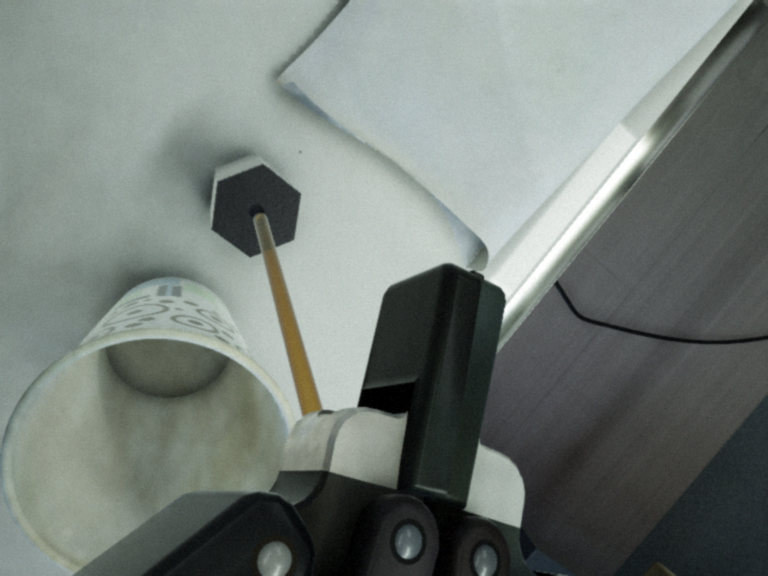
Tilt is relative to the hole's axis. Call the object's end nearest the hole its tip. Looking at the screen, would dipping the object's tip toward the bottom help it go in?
Yes
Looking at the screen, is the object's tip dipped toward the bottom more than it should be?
No
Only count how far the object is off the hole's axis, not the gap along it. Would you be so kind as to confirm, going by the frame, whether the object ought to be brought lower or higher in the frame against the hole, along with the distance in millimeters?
Lower, 3 mm
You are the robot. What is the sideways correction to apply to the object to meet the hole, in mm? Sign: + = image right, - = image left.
+1 mm
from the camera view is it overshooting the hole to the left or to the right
to the left
